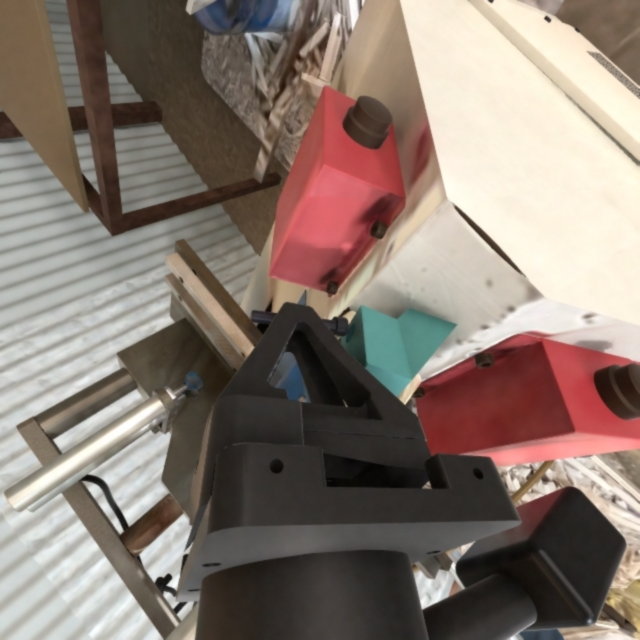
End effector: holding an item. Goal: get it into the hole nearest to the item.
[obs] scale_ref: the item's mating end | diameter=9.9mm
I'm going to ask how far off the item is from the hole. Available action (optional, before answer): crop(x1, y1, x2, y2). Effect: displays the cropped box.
crop(300, 280, 400, 380)
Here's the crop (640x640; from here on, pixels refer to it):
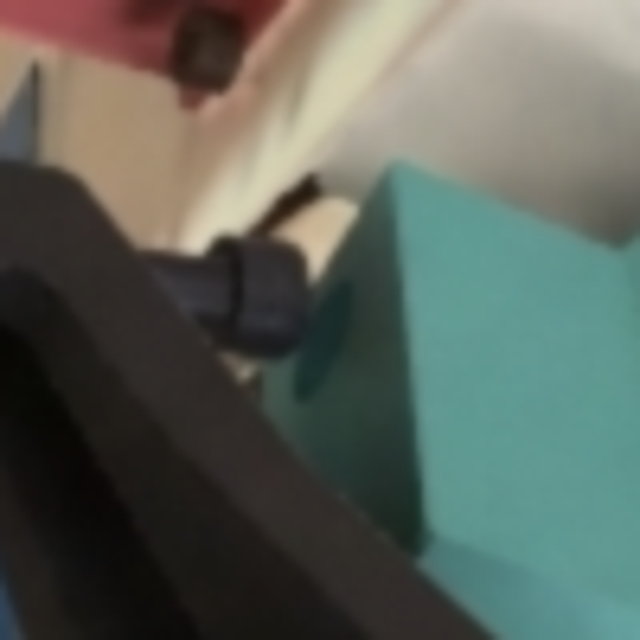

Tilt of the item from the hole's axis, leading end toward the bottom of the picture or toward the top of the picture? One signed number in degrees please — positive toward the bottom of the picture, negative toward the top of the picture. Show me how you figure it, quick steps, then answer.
Leading end at (285, 301)
10 mm back along its center line: (171, 287)
If it were straight, that would be at (173, 256)
The difference has a component of 29.3 px toward the bottom of the picture
At about 12.59 px/mm, that's 29.3 / 12.59 = 2.3 mm
Its back end leans asin(2.3 / 10) = 13° that way, so its leading end points toward the top of the picture
Answer: -13

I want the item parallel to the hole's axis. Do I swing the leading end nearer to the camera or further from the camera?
nearer
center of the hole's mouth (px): (322, 340)
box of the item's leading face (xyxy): [258, 239, 313, 362]
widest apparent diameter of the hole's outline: 132 px
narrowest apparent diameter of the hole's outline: 39 px
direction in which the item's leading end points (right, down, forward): [0.93, 0.12, 0.36]
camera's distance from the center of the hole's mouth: 16.9 cm
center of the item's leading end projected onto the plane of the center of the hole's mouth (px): (326, 317)
